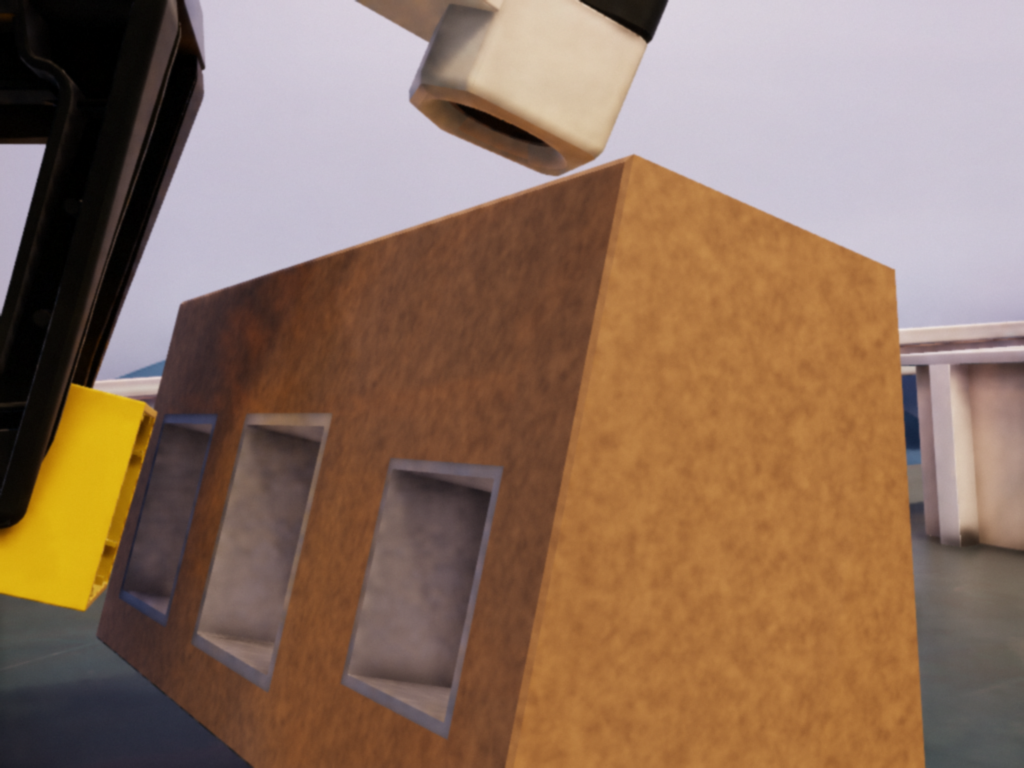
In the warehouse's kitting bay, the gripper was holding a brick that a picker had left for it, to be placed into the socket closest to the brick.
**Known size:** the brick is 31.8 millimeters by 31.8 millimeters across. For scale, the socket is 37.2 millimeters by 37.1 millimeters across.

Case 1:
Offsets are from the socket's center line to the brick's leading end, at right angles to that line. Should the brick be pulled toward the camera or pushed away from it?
pulled

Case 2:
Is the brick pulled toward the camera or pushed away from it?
pushed

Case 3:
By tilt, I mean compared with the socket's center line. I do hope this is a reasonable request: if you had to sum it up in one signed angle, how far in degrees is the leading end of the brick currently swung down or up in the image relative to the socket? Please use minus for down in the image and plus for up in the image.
-3°

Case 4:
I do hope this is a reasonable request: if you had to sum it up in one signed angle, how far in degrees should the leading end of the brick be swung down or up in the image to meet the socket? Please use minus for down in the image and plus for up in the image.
+3°

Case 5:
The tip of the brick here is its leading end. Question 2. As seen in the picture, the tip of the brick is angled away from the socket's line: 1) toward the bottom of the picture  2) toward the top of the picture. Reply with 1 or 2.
1

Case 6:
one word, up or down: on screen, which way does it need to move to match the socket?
down

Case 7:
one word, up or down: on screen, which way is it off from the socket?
up

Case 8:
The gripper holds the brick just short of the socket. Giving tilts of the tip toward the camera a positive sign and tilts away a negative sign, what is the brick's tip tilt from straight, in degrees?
+17°
